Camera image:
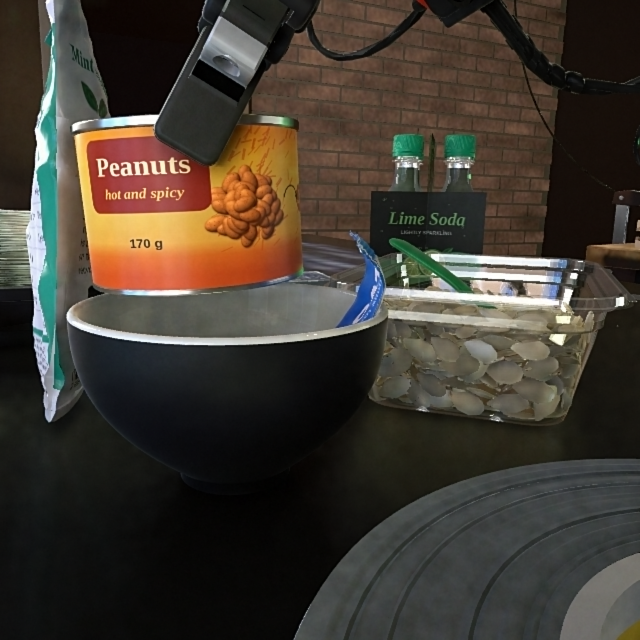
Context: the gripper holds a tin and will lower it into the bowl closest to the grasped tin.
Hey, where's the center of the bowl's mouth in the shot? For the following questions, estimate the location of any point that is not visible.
x=233, y=303
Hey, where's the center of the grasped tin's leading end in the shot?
x=201, y=276
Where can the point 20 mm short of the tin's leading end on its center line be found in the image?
x=197, y=227
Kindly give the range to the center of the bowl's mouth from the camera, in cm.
22.8 cm
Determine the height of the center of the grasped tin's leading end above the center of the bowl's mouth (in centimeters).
0.67 cm
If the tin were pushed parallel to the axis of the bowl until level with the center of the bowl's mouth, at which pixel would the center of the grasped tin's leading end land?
x=201, y=292
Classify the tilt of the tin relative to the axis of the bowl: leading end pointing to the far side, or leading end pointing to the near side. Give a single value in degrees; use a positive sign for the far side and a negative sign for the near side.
+1
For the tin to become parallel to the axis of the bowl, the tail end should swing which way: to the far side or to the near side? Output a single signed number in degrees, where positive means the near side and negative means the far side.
-1
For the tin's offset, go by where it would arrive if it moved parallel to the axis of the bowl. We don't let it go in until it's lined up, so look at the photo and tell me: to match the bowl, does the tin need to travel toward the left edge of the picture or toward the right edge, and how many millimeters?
Toward the right edge, 12.1 mm
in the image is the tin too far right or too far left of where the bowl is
too far left
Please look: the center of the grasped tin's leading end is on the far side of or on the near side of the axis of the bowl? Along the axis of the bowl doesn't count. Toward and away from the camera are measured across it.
far side
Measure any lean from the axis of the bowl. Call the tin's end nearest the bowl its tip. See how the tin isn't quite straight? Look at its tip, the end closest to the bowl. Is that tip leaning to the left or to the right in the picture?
Right
